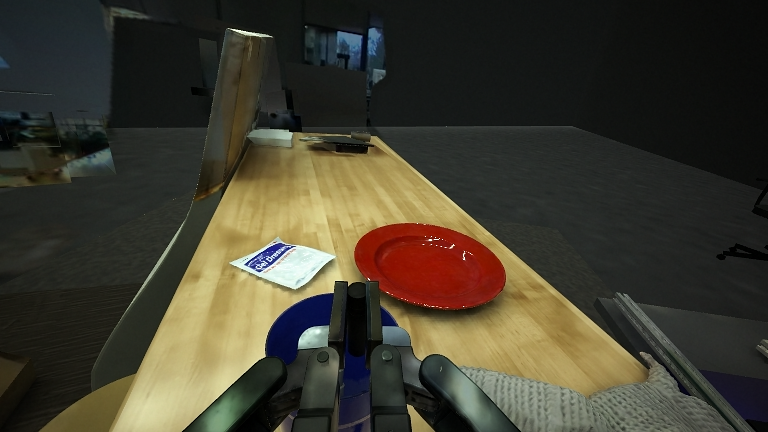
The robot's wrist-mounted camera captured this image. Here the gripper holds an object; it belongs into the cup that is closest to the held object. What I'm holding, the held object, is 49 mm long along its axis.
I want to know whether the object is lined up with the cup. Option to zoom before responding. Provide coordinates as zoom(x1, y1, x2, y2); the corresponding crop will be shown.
zoom(180, 42, 570, 432)
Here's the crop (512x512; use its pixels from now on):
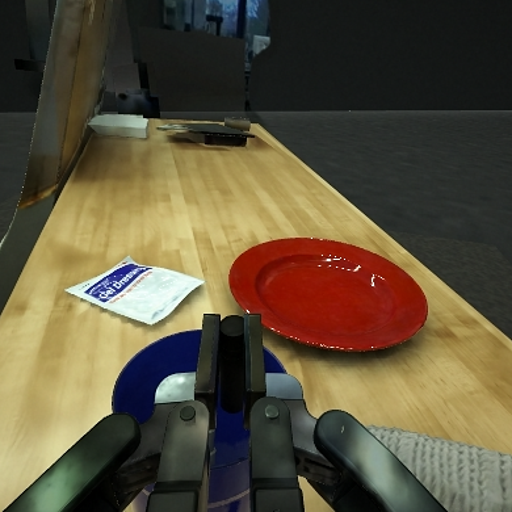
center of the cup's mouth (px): [205, 385]
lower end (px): [233, 401]
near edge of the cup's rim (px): [196, 466]
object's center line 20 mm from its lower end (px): [233, 372]
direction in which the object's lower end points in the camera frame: [-0.05, 0.83, 0.55]
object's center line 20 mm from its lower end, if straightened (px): [236, 366]
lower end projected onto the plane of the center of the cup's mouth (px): [231, 420]
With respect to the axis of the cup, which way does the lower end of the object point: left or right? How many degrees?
3° right
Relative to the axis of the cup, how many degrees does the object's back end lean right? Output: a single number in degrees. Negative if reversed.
-3
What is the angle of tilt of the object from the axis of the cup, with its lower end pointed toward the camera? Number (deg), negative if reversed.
-9
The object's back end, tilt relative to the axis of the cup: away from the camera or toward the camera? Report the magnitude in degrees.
9° toward
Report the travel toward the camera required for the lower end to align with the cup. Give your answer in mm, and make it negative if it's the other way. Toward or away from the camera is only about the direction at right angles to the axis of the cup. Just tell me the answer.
-20.1
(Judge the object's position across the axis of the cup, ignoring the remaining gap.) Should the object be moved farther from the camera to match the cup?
Yes
